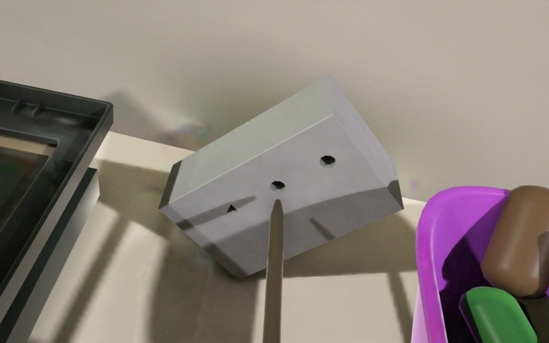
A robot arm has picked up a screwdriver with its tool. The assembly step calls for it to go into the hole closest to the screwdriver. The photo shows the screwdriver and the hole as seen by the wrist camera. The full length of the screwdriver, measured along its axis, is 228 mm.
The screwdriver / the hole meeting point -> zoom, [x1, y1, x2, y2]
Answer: [240, 150, 340, 250]
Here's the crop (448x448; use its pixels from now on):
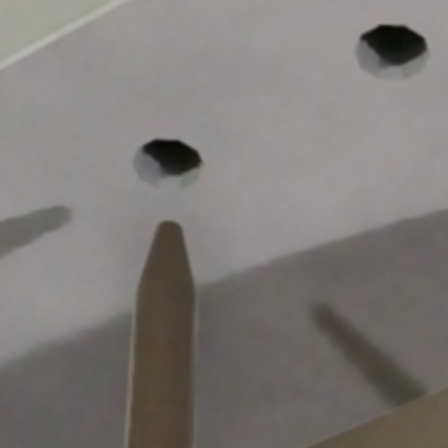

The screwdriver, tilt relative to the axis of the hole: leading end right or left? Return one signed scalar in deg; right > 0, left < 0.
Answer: -1.2

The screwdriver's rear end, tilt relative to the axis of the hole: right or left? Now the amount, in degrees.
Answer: right, 1.2 degrees

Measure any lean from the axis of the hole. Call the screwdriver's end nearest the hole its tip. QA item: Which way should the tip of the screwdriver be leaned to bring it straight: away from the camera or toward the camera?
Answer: The tip should be leaned 4.2° toward the camera.

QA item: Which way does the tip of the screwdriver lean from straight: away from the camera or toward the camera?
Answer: The tip leans 4.2° away from the camera.

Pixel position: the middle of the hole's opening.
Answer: (168, 164)

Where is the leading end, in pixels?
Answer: (169, 230)

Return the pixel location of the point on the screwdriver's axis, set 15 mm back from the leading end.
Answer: (164, 344)

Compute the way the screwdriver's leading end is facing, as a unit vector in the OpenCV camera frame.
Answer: [0.03, -0.58, 0.82]

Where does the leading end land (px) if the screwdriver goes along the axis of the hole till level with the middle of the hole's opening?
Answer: (174, 163)
